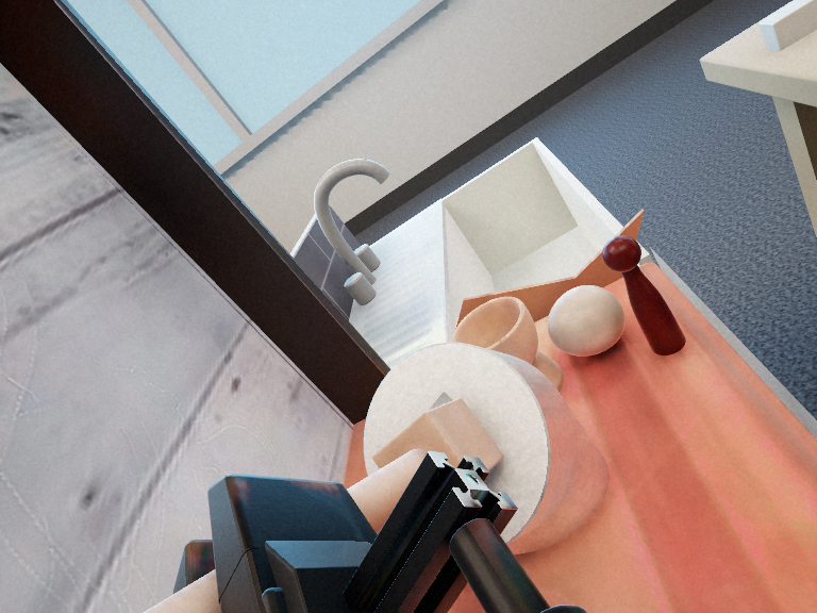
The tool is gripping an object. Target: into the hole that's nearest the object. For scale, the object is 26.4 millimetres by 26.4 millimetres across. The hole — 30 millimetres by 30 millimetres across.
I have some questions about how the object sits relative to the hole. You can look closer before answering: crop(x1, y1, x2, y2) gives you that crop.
crop(270, 253, 630, 613)
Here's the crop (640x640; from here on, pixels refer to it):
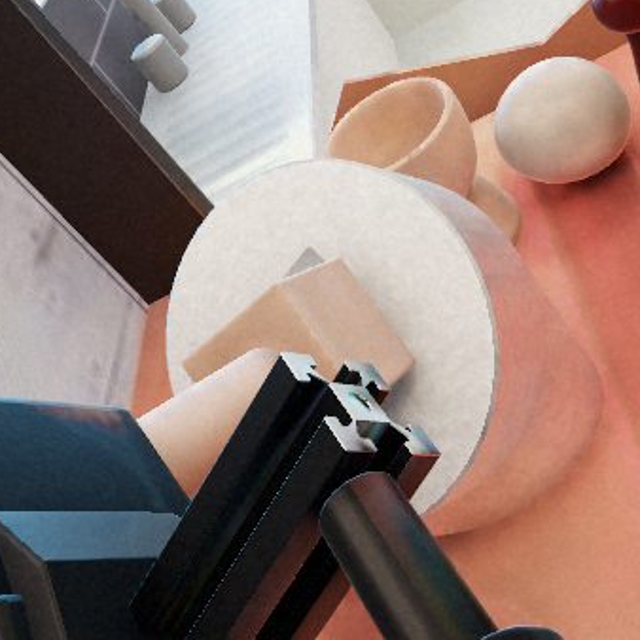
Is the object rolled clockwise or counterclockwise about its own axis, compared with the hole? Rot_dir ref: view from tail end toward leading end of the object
Clockwise
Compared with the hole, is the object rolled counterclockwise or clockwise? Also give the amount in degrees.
13 degrees clockwise
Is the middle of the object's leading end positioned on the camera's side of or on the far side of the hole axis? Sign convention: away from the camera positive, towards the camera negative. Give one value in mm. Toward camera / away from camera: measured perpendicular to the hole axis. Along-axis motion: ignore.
-7
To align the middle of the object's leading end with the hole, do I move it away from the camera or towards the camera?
Away
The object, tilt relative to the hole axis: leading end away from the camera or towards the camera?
Away
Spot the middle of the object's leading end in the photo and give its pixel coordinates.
(332, 342)
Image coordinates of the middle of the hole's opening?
(313, 342)
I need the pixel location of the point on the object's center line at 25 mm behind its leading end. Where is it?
(285, 373)
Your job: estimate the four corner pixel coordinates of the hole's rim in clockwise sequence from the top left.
(308, 244), (404, 341), (318, 444), (232, 342)
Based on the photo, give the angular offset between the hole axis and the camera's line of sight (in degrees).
28
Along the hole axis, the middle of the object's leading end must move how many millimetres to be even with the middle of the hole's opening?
5 mm
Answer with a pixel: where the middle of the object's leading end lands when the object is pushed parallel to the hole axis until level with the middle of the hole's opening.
(343, 341)
